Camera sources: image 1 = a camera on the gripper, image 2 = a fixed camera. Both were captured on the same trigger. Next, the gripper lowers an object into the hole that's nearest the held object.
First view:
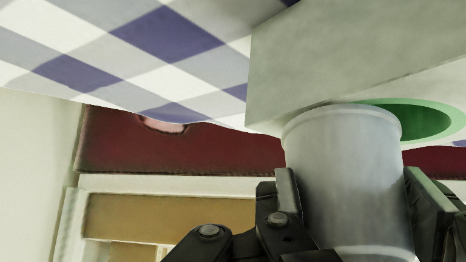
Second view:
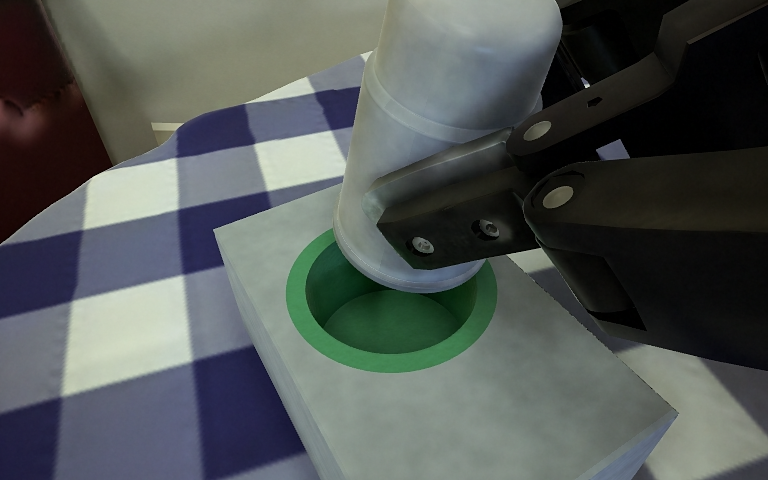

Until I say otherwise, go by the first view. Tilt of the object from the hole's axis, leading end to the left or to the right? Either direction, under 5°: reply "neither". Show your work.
Leading end at (339, 134)
30 mm back along its center line: (347, 209)
If it were straight, that would be at (338, 212)
The difference has a component of 10.0 px to the right
At about 2.87 px/mm, that's 10.0 / 2.87 = 3.5 mm
Its back end leans asin(3.5 / 30) = 7° that way, so its leading end points to the left
=> left
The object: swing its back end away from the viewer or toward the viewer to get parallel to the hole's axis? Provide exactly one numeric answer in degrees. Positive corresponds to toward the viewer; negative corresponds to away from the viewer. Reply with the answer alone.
-11
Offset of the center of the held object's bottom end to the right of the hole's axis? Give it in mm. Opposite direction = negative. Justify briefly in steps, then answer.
Leading end at (339, 134), hole at (385, 125)
Gap along the axis ≈ 5.0 mm
Pushed straight in, it lands at (339, 122)
Its miss has a component of 46.2 px to the left
Scale that way ≈ 2.69 px/mm
Offset = 46.2 / 2.69 = 17.2 mm
=> -17.2
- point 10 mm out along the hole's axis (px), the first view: (386, 150)
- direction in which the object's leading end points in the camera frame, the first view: [0.02, -0.87, 0.49]
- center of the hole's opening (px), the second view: (391, 281)
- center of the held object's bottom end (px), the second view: (411, 226)
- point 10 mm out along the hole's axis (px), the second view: (390, 255)
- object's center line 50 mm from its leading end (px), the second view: (456, 74)
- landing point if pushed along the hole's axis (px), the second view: (411, 239)
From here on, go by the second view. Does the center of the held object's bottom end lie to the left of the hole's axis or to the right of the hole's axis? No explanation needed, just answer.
right
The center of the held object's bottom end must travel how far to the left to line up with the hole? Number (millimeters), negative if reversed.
5.6
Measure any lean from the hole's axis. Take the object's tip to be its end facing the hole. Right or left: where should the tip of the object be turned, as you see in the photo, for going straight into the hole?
right
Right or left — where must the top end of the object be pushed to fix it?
It must be pushed to the left.
